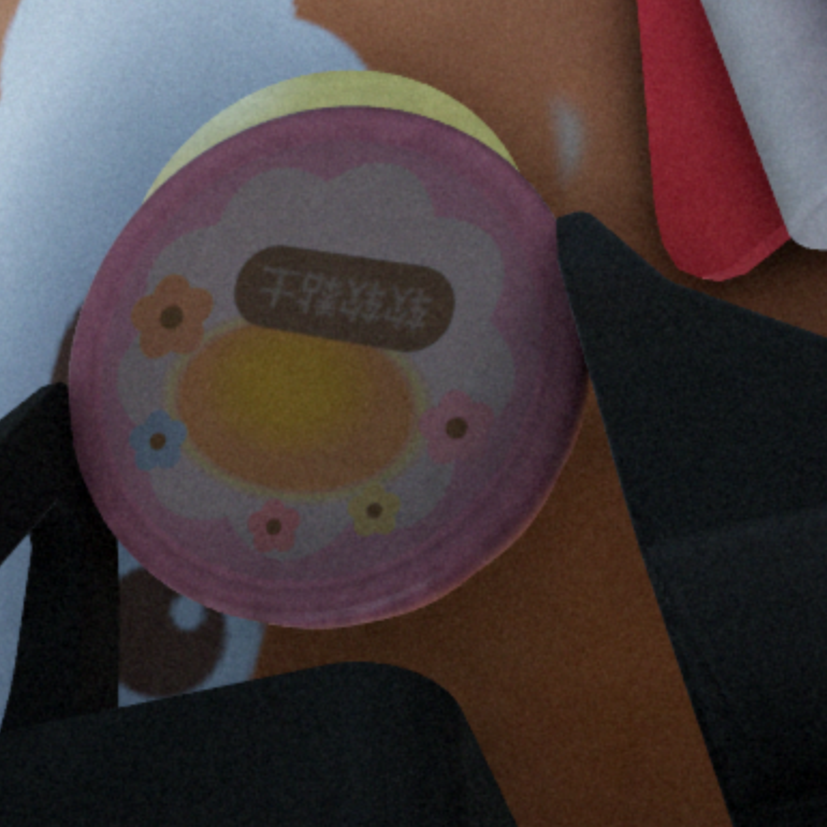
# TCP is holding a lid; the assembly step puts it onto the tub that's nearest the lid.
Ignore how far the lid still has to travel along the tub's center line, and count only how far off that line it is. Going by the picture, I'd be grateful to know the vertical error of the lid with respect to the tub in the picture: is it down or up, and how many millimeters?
Down, 14 mm
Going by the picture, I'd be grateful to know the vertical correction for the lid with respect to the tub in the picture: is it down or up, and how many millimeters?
Up, 14 mm
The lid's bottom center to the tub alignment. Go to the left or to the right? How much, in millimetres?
left, 3 mm
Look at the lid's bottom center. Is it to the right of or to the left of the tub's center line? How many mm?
right, 3 mm
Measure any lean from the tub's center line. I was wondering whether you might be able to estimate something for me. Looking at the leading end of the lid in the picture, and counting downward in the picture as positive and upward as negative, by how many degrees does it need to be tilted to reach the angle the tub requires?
-3°
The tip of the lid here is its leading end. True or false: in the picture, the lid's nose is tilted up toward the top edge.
False
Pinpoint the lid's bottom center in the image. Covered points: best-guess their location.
x=330, y=372
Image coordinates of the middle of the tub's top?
x=316, y=271
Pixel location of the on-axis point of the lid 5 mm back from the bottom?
x=315, y=359
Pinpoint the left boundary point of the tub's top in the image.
x=116, y=299
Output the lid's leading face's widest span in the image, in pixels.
516 px
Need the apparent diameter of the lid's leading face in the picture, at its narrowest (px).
462 px
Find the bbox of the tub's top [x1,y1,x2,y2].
[117, 68, 538, 487]
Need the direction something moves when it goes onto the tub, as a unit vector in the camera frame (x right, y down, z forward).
[0.39, 0.25, 0.89]
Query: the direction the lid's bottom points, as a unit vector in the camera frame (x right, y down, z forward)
[0.41, 0.30, 0.86]
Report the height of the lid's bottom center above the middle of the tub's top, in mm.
6 mm
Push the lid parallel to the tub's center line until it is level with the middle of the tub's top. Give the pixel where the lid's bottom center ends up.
x=346, y=386
